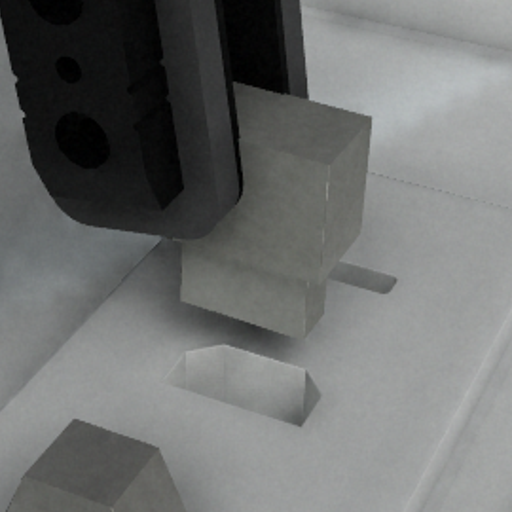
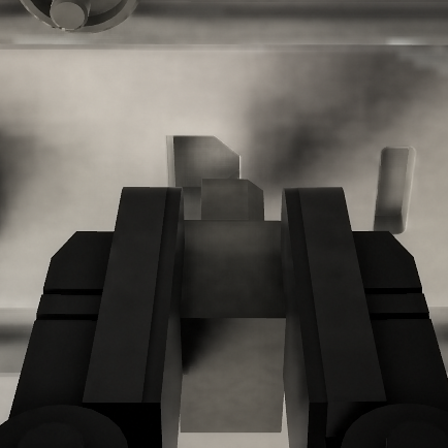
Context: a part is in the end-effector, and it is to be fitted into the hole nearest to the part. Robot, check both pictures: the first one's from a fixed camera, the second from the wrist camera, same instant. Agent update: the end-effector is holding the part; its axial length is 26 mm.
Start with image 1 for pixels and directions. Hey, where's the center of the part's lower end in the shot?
[255, 302]
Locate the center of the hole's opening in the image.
[247, 379]
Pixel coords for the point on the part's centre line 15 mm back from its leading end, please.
[261, 198]
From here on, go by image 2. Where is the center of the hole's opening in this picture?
[204, 187]
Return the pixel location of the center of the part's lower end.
[231, 224]
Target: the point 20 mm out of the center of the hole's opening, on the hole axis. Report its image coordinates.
[200, 290]
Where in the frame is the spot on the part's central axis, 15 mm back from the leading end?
[231, 308]
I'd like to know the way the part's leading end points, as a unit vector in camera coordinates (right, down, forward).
[-0.02, -0.62, 0.79]
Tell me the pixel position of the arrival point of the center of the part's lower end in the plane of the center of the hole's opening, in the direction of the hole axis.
[232, 182]
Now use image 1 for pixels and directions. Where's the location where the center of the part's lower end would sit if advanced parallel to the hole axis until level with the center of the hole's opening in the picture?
[253, 359]
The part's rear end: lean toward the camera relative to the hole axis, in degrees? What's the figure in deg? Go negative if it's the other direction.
0
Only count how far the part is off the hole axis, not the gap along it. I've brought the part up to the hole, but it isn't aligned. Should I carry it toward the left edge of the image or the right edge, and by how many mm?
The left edge, 0.6 mm
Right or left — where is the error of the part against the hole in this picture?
Right
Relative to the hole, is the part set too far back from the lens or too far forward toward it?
Too far back from the lens, 4.0 mm.
